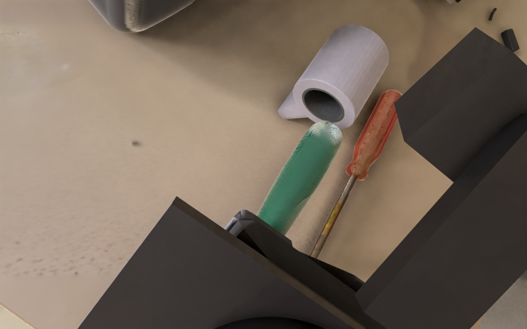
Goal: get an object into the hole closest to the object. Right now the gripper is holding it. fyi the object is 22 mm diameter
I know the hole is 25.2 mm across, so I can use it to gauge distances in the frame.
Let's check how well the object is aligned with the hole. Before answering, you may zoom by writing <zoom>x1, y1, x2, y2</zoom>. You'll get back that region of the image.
<zoom>200, 70, 410, 280</zoom>
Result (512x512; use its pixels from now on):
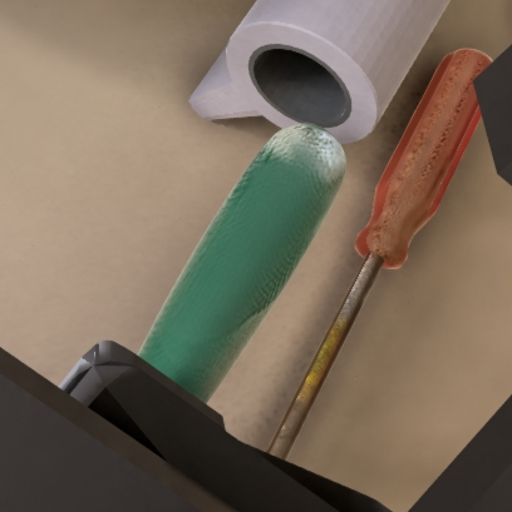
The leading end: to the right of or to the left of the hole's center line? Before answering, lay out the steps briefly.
Leading end at [322, 134], hole at [298, 87]
Gap along the axis ≈ 7.7 mm
Pushed straight in, it lands at [337, 111]
Its miss has a component of 44.9 px to the right
Scale that way ≈ 4.15 px/mm
Offset = 44.9 / 4.15 = 10.8 mm
Final answer: Right
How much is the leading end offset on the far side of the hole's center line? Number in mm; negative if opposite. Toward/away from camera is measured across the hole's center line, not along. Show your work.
Leading end at [322, 134], hole at [298, 87]
Gap along the axis ≈ 7.7 mm
Pushed straight in, it lands at [337, 111]
Its miss has a component of 0.1 px further from the camera
Scale that way ≈ 2.37 px/mm
Offset = 0.1 / 2.37 = 0.0 mm
Final answer: 0.0
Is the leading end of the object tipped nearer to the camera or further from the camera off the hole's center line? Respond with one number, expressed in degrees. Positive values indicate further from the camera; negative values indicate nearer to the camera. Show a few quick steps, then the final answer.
If it were straight, the object would be seen about 58° from end-on
It's seen about 62° from end-on
Its back end leans 62 - 58 = 4° further from the camera, so its leading end points nearer to the camera
Final answer: -4
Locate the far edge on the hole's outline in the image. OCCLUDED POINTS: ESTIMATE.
[284, 112]
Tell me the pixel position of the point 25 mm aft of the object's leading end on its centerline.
[271, 217]
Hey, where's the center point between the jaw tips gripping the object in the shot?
[134, 427]
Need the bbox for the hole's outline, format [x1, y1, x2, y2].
[254, 48, 345, 123]
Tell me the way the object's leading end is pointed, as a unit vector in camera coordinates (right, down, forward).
[0.53, -0.80, 0.30]
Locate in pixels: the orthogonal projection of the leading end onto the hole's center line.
[284, 110]
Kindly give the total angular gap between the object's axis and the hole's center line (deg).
4
